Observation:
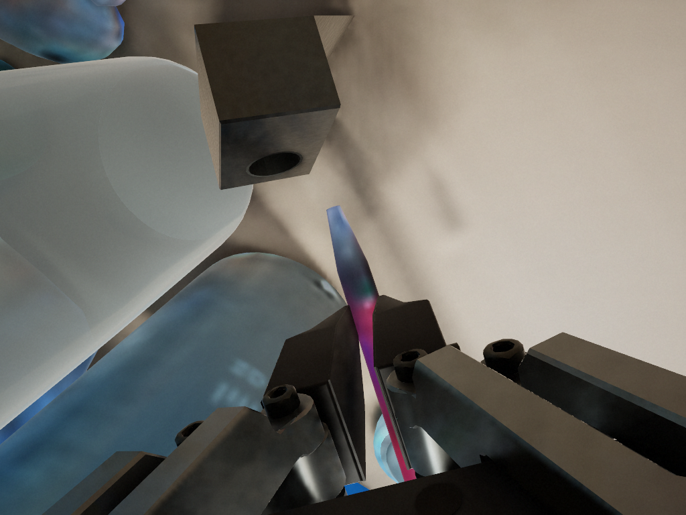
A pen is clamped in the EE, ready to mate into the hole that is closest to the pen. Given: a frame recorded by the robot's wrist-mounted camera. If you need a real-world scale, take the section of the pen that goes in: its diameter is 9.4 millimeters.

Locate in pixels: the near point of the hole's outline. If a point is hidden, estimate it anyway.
[270, 154]
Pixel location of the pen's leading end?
[333, 208]
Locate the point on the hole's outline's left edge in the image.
[249, 171]
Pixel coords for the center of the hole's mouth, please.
[274, 164]
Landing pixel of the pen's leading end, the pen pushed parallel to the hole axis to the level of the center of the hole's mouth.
[321, 167]
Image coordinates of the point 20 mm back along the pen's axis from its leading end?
[354, 272]
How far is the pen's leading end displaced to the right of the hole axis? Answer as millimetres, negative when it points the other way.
12.7
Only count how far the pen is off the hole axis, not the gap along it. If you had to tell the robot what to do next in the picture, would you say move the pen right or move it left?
I'd say move it left.
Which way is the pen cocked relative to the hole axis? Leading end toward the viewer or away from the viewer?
toward
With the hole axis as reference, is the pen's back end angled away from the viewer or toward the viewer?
away
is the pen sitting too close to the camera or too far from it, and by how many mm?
too far from the camera, 11.6 mm
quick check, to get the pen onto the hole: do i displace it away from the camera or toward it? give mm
toward the camera, 11.6 mm
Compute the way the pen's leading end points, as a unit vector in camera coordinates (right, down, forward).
[-0.31, -0.95, 0.09]
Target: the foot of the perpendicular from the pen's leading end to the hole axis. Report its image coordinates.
[287, 209]
